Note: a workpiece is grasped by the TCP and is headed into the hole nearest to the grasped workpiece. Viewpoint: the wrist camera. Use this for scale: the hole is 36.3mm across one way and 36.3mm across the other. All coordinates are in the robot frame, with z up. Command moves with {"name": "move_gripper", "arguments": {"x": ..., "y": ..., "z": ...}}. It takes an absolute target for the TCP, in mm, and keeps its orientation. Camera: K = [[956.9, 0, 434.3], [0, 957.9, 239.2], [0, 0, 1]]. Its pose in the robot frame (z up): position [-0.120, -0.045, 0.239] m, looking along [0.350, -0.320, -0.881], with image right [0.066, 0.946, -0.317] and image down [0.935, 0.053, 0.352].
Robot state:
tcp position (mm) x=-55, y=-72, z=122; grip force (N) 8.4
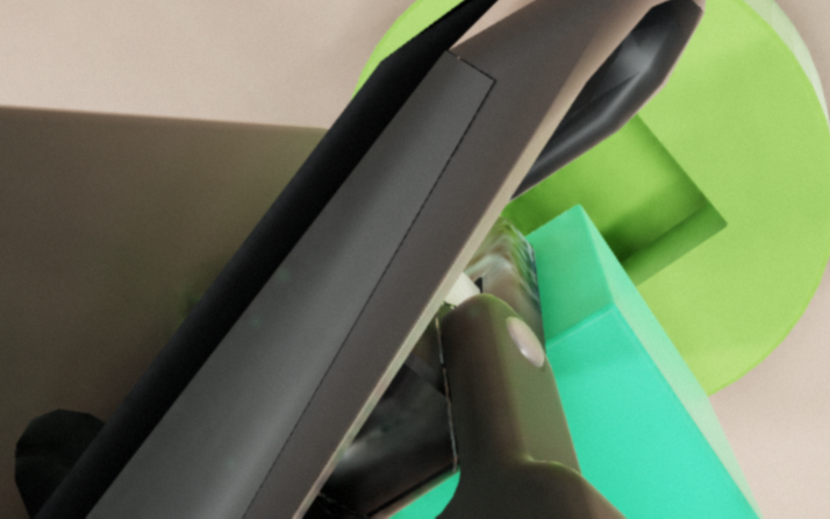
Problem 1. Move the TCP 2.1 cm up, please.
{"name": "move_gripper", "arguments": {"x": -55, "y": -72, "z": 143}}
